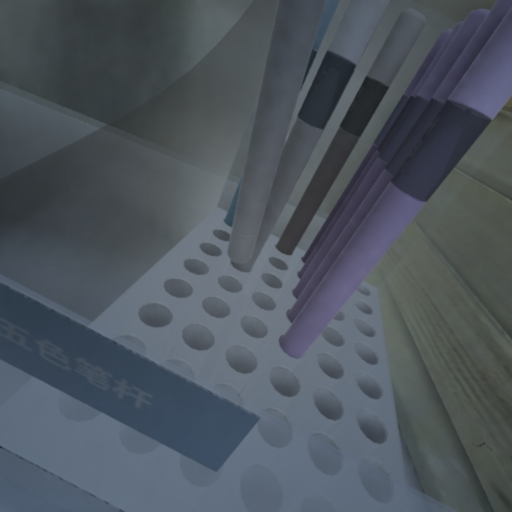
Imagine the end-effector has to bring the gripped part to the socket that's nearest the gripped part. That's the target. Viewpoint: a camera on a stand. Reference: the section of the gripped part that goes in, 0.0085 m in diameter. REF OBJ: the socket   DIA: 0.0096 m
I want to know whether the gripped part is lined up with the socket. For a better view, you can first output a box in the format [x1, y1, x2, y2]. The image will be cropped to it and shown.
[160, 180, 300, 320]
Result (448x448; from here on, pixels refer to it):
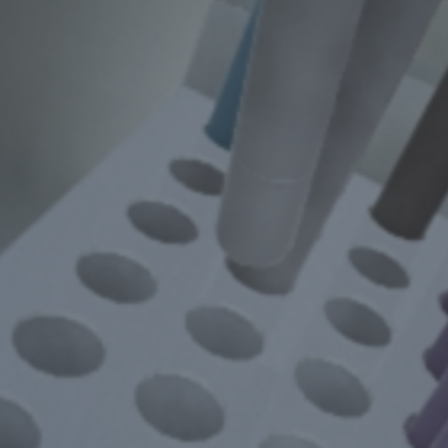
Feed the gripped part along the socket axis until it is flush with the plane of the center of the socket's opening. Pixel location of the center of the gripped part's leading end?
[219, 314]
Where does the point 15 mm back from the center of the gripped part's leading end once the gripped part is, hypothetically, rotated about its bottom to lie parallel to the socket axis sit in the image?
[304, 128]
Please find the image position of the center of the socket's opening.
[225, 329]
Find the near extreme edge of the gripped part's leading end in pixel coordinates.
[241, 269]
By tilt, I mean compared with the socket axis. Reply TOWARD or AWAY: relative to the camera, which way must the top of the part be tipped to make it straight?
AWAY
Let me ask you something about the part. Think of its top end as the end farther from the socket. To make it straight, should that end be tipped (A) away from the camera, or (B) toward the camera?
A
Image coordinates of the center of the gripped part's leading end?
[252, 242]
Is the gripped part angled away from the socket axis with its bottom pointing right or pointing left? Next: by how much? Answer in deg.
7° right
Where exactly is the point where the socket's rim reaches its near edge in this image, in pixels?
[214, 355]
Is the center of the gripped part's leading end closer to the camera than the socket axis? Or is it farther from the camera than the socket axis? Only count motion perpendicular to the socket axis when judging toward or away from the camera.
Farther
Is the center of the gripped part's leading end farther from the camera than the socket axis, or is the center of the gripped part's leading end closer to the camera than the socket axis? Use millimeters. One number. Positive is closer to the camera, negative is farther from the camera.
-2
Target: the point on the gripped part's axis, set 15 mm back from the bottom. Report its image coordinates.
[278, 137]
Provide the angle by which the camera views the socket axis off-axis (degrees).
51
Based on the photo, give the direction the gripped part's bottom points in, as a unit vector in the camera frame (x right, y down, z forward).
[-0.21, 0.68, 0.71]
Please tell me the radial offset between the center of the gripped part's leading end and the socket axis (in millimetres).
2
